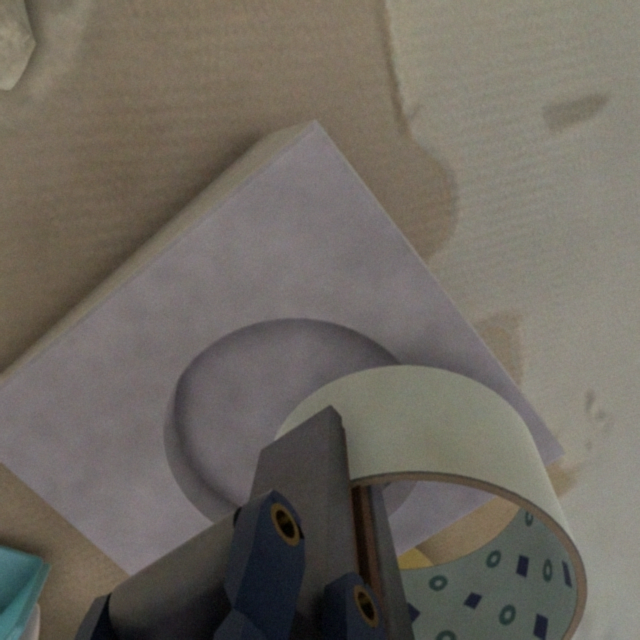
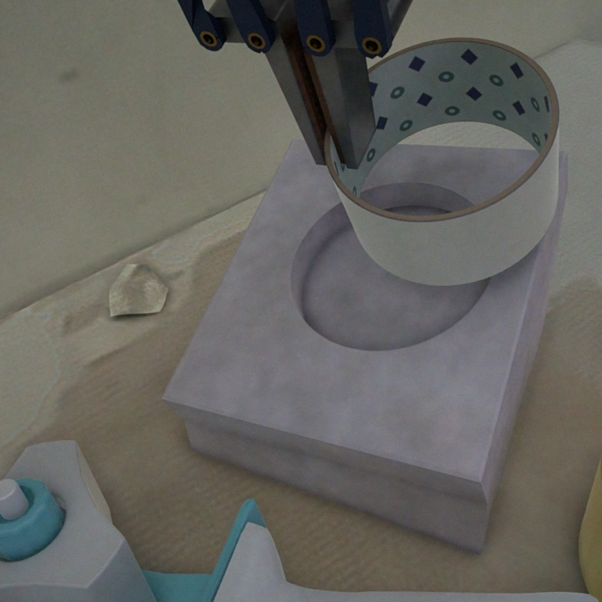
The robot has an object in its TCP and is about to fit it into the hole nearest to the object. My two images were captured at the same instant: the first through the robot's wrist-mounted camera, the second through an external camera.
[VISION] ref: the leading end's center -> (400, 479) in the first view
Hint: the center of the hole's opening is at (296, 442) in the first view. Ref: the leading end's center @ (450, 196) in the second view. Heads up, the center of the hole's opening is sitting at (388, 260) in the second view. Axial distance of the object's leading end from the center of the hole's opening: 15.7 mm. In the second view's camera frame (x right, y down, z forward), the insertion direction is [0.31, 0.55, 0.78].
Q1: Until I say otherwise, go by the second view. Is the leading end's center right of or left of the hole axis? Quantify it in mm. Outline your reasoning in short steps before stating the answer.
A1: Leading end at (450, 196), hole at (388, 260)
Gap along the axis ≈ 15.7 mm
Pushed straight in, it lands at (456, 221)
Its miss has a component of 75.5 px right
Scale that way ≈ 2.44 px/mm
Offset = 75.5 / 2.44 = 30.9 mm
Answer: right, 30.9 mm

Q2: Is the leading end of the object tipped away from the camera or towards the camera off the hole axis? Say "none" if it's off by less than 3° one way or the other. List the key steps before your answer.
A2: If it were straight, the object would be seen about 43° from end-on
It's seen about 36° from end-on
Its rear end leans 43 - 36 = 7° towards the camera, so its leading end points away from the camera
Answer: away

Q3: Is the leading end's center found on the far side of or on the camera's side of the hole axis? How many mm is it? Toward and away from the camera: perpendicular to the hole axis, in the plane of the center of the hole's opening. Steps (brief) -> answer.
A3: The second view: leading end at (450, 196), hole at (388, 260)
The first view: leading end at (400, 479), hole at (296, 442)
Let g be the gap along the axis, d the offset away from the second view's camera, and s the offset to the right in the second view
s ≈ 30.9 mm
In the second view it looks 15.5 mm out along the axis: 0.63 g + 0.77 d - 0.07 s = 15.5
In the first view it looks 8.6 mm out along the axis: 0.53 g - 0.81 d + 0.27 s = 8.6
Solving: g = 15.8 mm, d = 10.0 mm
Answer: far side, 10.0 mm
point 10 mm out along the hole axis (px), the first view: (294, 459)
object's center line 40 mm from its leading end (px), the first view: (410, 589)
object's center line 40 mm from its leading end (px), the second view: (437, 131)
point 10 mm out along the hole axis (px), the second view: (383, 245)
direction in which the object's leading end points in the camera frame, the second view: [0.30, 0.45, 0.84]
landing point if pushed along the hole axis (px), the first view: (395, 450)
